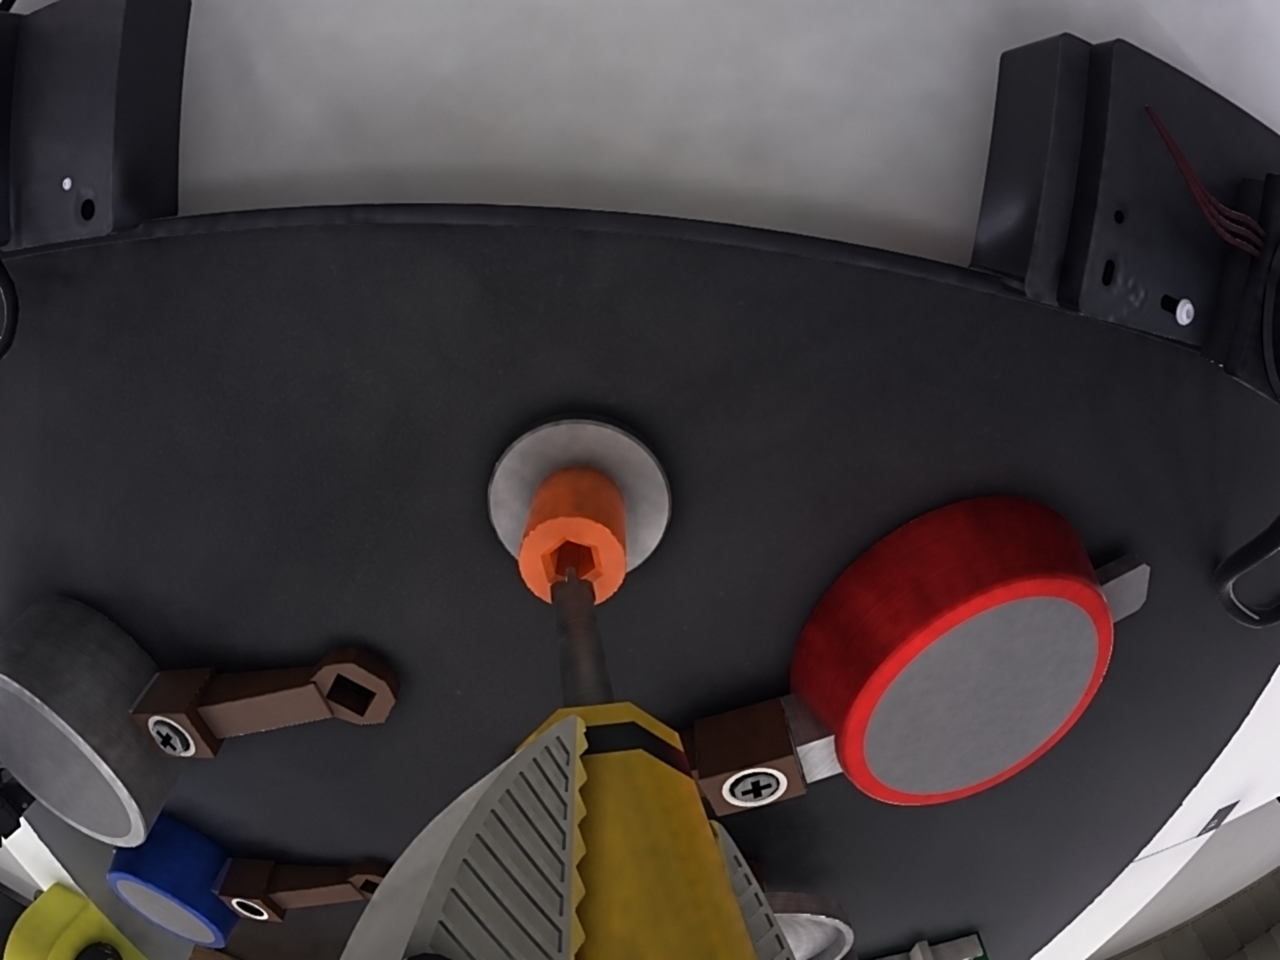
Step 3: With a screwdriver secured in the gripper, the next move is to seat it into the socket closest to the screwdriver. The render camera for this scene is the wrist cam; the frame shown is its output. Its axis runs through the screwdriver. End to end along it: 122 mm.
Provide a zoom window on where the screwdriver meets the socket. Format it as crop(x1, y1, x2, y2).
crop(460, 460, 650, 650)
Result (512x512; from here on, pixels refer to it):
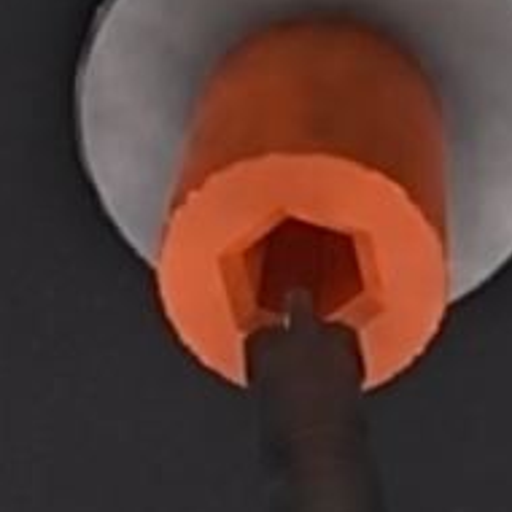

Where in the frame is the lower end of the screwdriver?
[299, 331]

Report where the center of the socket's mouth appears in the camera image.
[302, 282]

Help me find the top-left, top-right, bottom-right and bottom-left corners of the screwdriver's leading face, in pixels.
[295, 277], [358, 326], [303, 384], [239, 336]

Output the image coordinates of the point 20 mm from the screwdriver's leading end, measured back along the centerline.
[315, 440]

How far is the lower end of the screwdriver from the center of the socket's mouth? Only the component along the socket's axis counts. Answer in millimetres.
11.5 mm

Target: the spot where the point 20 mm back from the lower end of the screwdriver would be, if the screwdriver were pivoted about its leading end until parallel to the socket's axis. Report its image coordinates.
[284, 471]

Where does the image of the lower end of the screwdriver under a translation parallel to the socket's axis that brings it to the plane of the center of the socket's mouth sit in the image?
[307, 263]

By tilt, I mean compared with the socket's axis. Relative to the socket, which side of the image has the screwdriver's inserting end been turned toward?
Left

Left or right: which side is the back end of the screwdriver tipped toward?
Right

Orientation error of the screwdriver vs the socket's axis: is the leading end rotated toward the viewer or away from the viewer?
away

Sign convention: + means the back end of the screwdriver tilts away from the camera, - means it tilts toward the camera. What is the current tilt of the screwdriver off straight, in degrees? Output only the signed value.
-9

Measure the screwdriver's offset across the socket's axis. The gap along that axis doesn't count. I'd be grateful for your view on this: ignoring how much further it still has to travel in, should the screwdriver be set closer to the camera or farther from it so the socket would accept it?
farther

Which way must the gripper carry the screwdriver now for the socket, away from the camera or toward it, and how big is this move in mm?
Away from the camera, 2.2 mm.

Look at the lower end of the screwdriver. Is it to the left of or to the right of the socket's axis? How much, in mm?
right, 0.3 mm

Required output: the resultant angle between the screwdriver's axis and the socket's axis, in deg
11 degrees
